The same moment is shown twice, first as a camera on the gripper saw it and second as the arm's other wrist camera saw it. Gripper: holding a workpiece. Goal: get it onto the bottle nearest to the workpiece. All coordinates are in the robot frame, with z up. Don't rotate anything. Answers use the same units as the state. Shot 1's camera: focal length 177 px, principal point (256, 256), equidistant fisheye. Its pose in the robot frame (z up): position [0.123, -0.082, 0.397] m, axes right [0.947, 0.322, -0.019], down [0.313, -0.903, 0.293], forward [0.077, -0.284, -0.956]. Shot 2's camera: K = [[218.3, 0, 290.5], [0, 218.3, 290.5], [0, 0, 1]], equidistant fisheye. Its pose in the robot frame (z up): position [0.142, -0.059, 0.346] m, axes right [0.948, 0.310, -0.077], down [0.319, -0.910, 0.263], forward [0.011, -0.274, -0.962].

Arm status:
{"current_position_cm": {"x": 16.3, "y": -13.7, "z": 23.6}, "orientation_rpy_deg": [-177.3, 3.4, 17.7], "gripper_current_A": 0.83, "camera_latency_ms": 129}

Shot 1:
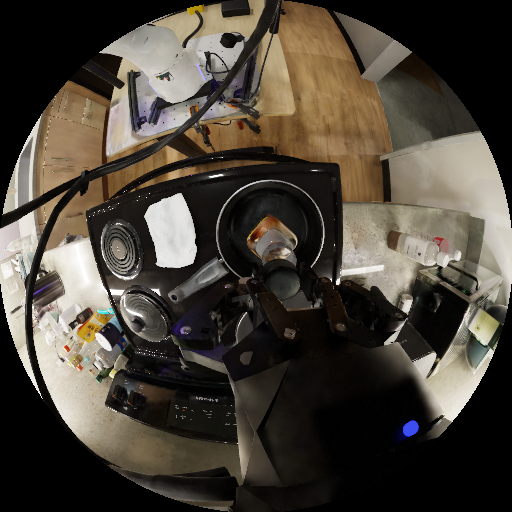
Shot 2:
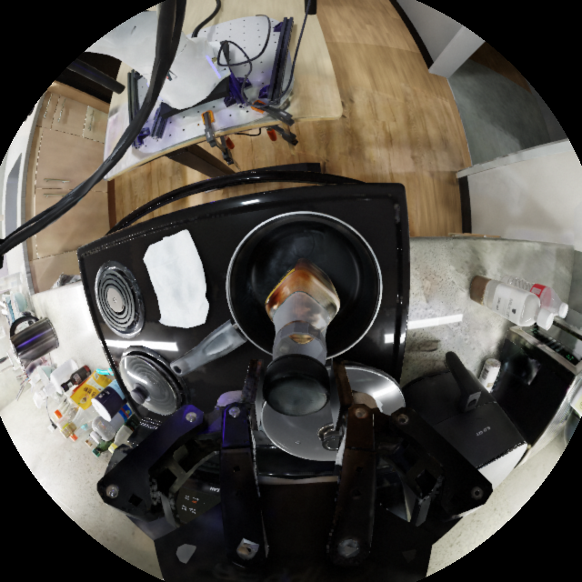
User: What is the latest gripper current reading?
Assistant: 0.83 A
